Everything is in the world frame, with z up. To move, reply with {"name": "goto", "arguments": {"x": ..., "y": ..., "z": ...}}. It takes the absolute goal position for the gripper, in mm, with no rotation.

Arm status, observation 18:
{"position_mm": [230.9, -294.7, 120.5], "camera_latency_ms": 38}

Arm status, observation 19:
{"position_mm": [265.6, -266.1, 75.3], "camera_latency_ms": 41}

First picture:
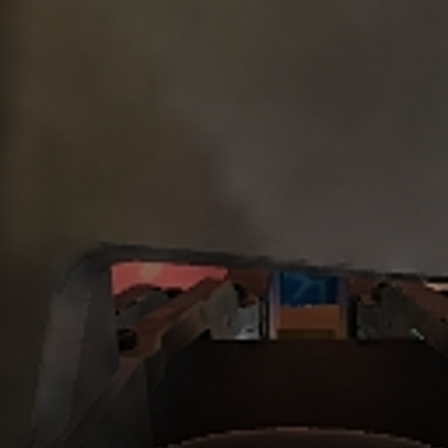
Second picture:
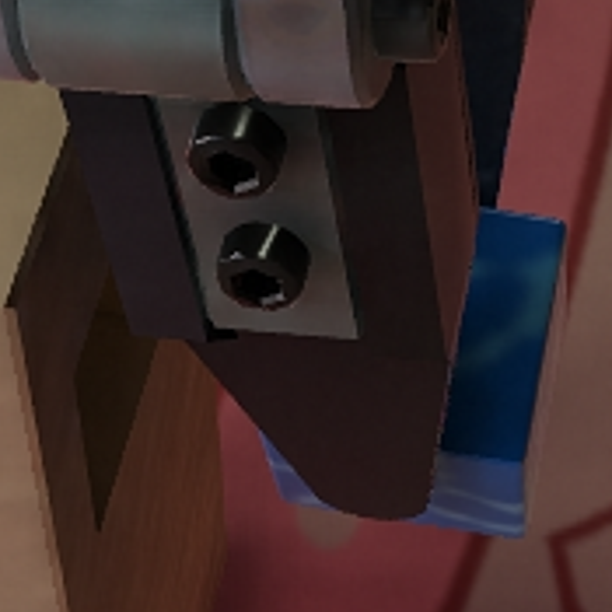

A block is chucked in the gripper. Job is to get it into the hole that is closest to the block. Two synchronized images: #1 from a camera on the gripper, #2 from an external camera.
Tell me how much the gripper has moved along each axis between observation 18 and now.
[34.7, 28.6, -45.2]
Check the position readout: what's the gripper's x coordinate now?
265.6 mm
